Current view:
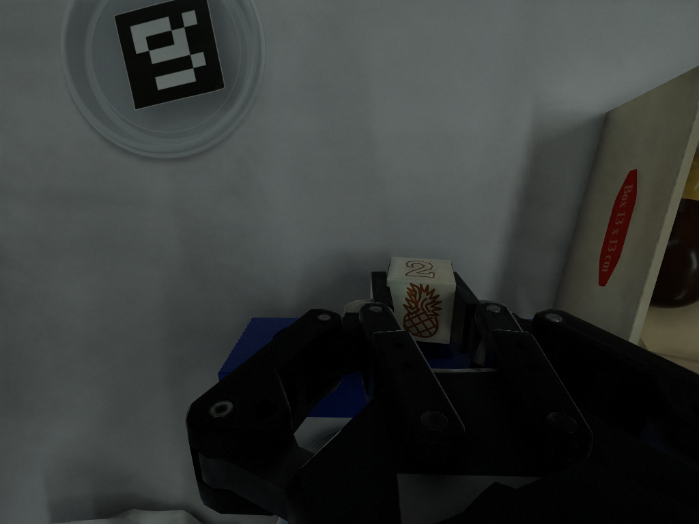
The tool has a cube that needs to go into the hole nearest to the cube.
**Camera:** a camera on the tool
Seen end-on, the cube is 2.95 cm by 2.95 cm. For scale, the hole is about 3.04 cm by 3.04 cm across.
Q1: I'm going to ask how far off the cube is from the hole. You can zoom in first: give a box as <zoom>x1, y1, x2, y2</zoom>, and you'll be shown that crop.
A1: <zoom>340, 260, 480, 400</zoom>
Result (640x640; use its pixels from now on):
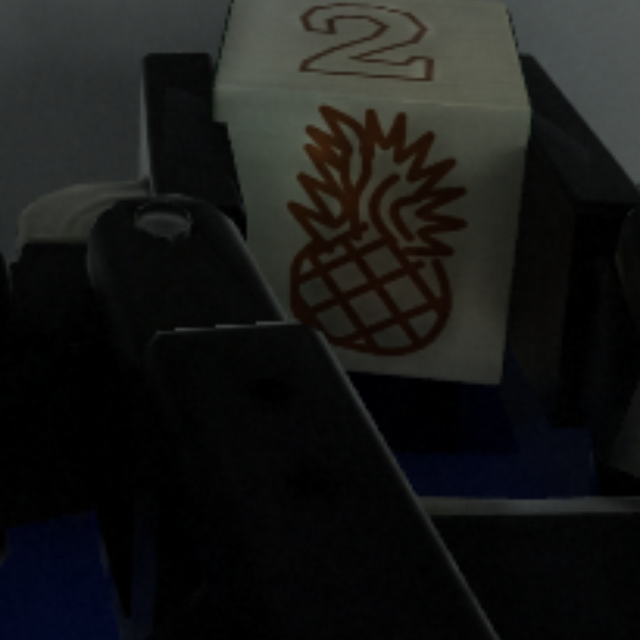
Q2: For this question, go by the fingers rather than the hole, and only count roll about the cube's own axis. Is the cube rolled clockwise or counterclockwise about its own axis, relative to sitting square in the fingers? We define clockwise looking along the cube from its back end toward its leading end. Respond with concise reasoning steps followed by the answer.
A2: Across its leading end, its midline runs from [211, 284] to [492, 310]
Square in the fingers, that would run from [211, 297] to [488, 298]
So it's rolled about 10° clockwise
Final answer: Clockwise
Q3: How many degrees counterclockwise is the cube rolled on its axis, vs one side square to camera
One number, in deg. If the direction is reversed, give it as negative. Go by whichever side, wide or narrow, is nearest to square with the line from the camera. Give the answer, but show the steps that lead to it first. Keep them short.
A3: Across its leading end, its midline runs from [211, 284] to [492, 310]
Square to the camera, that would run from [212, 282] to [492, 313]
So it's rolled about 2° counterclockwise
Final answer: 2
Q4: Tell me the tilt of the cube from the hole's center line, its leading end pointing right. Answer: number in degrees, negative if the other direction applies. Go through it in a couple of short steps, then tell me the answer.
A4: Leading end at [350, 297]
20 mm back along its center line: [363, 126]
If it were straight, that would be at [359, 126]
The difference has a component of 3.9 px right
At about 9.96 px/mm, that's 3.9 / 9.96 = 0.4 mm
Its back end leans asin(0.4 / 20) = 1° that way, so its leading end points left
Final answer: -1
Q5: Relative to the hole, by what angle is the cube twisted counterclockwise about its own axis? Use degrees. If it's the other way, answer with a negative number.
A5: -8
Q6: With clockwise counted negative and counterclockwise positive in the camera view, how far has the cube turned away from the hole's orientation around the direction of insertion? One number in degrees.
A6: -8°
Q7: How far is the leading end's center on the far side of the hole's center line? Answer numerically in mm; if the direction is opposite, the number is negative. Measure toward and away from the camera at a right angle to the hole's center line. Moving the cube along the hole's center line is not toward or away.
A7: 2.5
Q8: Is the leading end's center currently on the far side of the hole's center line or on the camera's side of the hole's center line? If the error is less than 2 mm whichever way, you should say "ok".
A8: Far side
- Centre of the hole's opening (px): [345, 367]
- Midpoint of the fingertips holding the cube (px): [329, 139]
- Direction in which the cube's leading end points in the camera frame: [0.00, 0.94, 0.35]
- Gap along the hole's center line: 7.1 mm
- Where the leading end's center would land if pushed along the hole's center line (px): [347, 354]
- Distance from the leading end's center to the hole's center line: 2.5 mm
